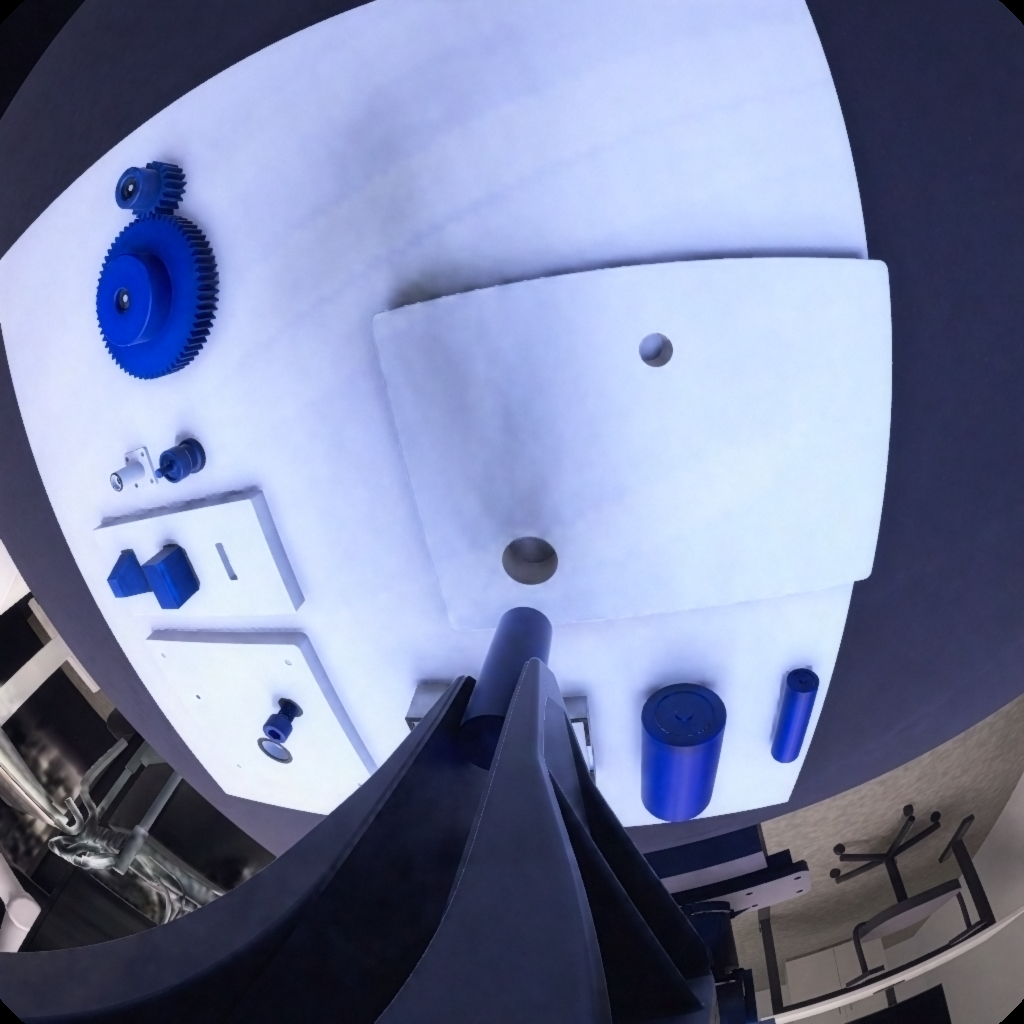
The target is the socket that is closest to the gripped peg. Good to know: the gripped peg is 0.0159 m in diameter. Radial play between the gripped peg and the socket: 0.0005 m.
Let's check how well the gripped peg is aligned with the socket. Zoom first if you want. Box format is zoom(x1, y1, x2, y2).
zoom(370, 440, 750, 820)
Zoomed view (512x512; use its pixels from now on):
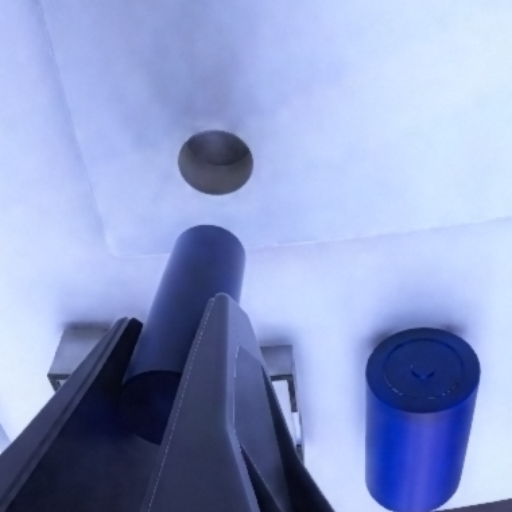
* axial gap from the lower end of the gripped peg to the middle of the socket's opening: 19.6 mm
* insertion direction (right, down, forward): [0.11, -0.41, 0.90]
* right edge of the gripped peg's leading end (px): [245, 263]
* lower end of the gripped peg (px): [208, 257]
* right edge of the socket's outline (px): [252, 168]
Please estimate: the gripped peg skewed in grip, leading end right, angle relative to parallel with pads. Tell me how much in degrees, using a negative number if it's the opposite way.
0
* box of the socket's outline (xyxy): [178, 130, 253, 195]
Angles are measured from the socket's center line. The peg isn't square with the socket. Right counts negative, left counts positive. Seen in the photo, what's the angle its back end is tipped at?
3°
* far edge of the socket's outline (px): [211, 194]
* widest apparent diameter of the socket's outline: 75 px
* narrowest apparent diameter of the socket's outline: 64 px
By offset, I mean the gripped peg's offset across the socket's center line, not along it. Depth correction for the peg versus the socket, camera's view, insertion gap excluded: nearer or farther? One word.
nearer
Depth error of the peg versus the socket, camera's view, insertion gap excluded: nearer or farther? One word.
farther
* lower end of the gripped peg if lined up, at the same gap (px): [208, 212]
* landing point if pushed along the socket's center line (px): [215, 205]
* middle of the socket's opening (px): [215, 163]
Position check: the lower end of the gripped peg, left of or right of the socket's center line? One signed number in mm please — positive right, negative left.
1.5
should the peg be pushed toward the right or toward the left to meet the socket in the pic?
toward the left
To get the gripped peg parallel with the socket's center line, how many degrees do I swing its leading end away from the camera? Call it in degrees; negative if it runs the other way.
-9
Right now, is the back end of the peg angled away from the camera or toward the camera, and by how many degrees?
Toward the camera, 9 degrees
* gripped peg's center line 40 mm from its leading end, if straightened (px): [187, 403]
